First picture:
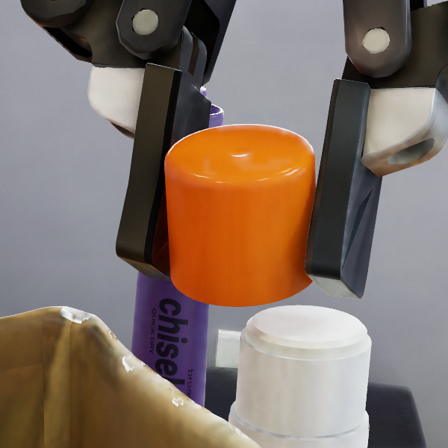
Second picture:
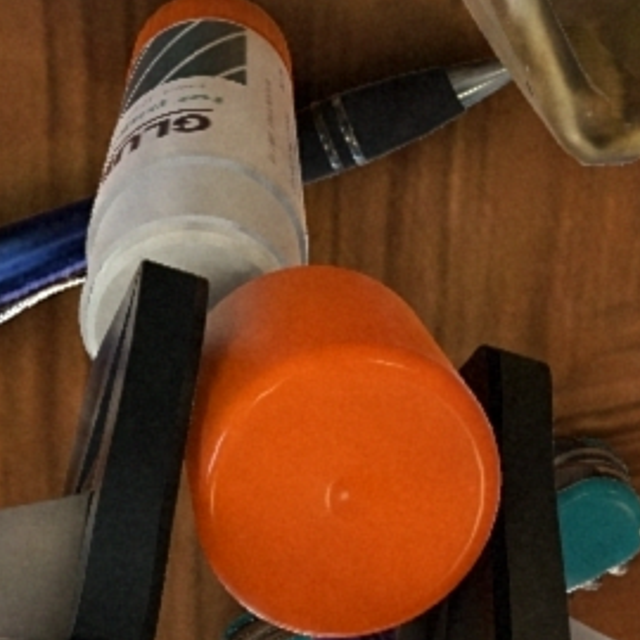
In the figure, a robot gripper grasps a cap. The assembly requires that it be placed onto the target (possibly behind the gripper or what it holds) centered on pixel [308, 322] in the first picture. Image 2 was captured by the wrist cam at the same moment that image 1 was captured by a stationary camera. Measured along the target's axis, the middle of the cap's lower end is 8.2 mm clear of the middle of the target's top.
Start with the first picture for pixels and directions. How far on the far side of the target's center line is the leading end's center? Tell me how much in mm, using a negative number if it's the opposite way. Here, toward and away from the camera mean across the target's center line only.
2
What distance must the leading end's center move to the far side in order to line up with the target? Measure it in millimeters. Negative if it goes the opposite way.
-2
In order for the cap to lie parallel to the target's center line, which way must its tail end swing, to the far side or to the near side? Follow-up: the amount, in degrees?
Far side, 10°
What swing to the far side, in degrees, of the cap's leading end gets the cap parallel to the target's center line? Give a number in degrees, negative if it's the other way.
-10
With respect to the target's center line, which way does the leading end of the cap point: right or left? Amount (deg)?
Right, 6°
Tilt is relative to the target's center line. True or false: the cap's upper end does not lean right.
true
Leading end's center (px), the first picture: (244, 272)
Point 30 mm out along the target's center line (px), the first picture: (319, 168)
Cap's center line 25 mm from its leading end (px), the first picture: (236, 151)
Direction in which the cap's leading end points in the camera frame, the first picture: [0.02, 0.89, 0.45]
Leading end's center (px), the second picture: (308, 391)
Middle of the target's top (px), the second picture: (190, 331)
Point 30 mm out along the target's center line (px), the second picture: (180, 497)
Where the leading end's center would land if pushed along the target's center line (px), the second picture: (304, 352)
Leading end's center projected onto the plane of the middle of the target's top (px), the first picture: (242, 314)
